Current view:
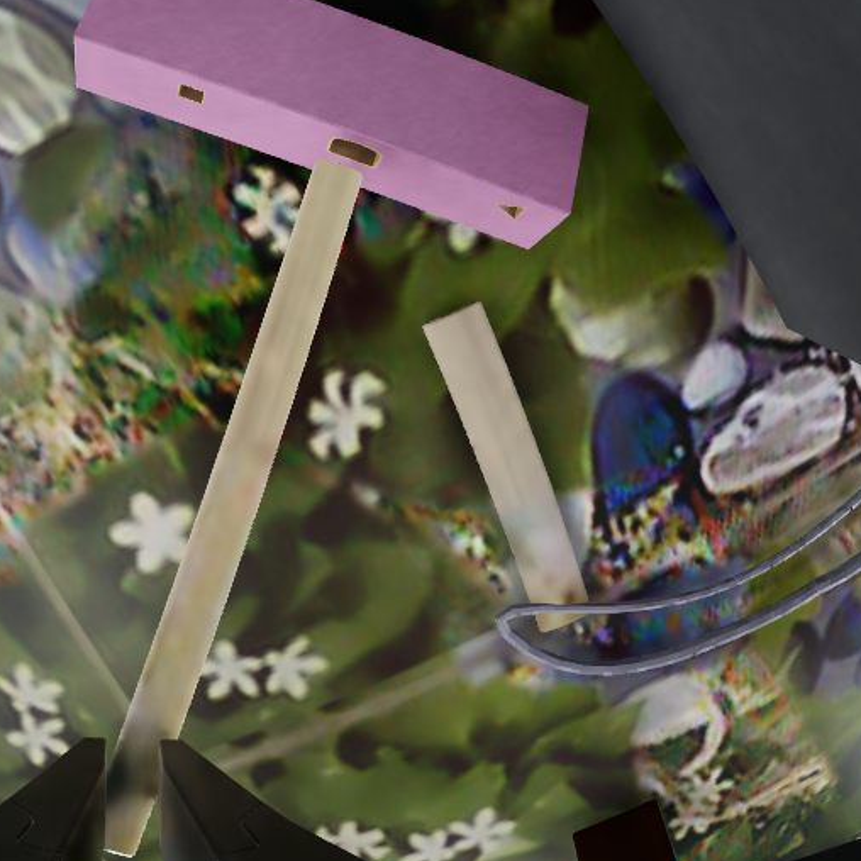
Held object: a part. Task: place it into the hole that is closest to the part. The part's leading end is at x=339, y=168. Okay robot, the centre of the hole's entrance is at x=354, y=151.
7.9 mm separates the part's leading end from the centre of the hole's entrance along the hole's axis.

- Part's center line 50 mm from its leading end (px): x=265, y=402
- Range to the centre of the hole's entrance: 20.5 cm
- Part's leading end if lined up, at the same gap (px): x=345, y=184
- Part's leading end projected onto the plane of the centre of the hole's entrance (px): x=349, y=135
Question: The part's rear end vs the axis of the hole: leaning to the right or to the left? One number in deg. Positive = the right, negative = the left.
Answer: 0
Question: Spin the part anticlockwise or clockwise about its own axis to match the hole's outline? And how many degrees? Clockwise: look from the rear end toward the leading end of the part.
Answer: Anticlockwise, 1°
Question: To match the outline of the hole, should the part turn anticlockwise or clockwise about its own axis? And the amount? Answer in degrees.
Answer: Anticlockwise, 1°
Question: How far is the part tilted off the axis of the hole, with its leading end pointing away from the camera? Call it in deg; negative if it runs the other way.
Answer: 0
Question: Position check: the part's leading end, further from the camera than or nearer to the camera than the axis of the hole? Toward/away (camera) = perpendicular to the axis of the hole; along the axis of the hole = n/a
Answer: Nearer
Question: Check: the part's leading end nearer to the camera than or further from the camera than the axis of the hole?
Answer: Nearer
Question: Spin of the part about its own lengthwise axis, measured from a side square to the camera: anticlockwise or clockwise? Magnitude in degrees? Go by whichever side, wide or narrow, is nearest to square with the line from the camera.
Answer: Clockwise, 7°
